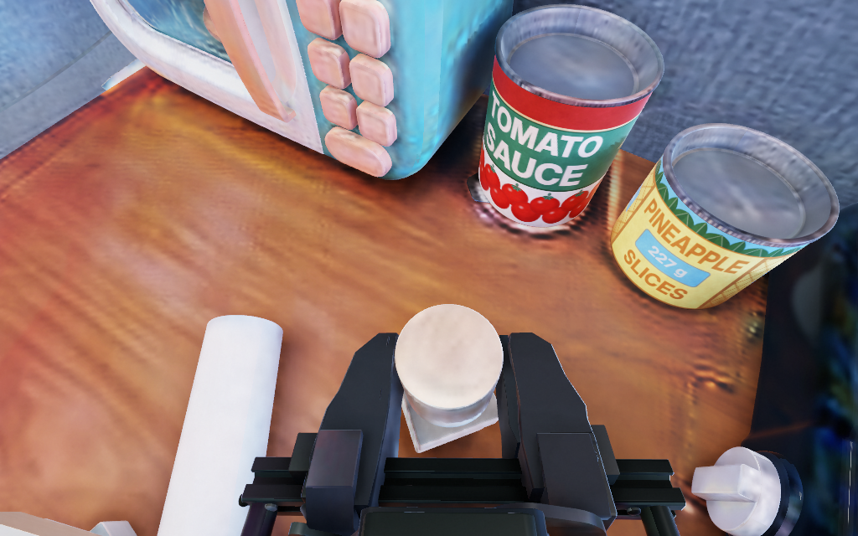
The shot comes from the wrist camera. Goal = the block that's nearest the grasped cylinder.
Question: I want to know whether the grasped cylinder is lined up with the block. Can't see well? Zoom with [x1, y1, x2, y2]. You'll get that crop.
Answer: [360, 290, 540, 470]
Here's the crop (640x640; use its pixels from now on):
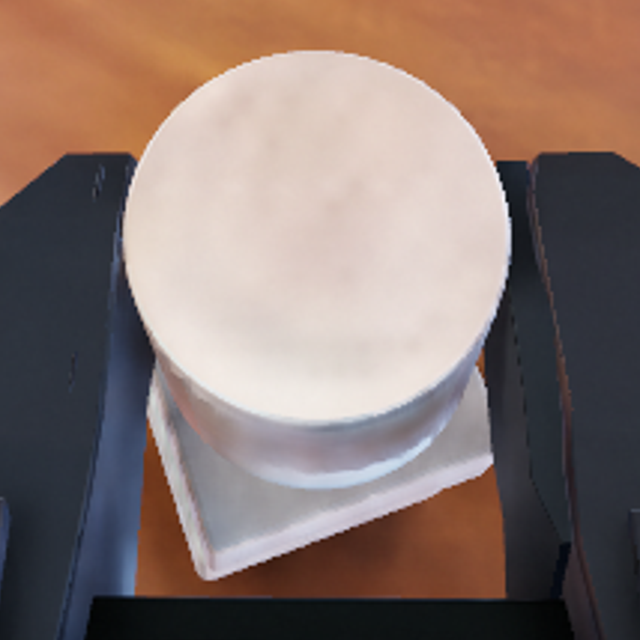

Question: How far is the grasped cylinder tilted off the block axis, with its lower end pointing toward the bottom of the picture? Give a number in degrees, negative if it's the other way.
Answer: 0

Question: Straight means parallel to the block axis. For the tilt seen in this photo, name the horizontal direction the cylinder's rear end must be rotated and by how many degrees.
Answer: Right, 4°

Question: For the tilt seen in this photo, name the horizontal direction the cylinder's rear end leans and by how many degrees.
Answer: Left, 4°

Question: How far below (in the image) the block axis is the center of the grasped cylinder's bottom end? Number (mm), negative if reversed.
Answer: -0.3

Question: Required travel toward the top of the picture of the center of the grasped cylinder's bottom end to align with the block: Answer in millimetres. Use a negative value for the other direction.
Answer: -0.3

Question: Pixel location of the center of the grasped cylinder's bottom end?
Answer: [315, 323]

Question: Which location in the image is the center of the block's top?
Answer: [311, 355]

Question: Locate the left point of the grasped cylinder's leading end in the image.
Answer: [157, 324]

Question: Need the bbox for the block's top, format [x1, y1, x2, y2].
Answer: [118, 175, 514, 560]

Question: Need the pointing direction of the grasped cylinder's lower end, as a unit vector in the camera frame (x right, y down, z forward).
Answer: [0.04, 0.50, 0.87]

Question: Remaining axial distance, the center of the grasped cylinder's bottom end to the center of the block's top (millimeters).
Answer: Can't tell exactly when looking along the axis: roughly 8 to 25 mm. A side view would settle it.

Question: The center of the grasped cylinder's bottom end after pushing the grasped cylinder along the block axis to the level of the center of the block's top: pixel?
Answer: [308, 352]
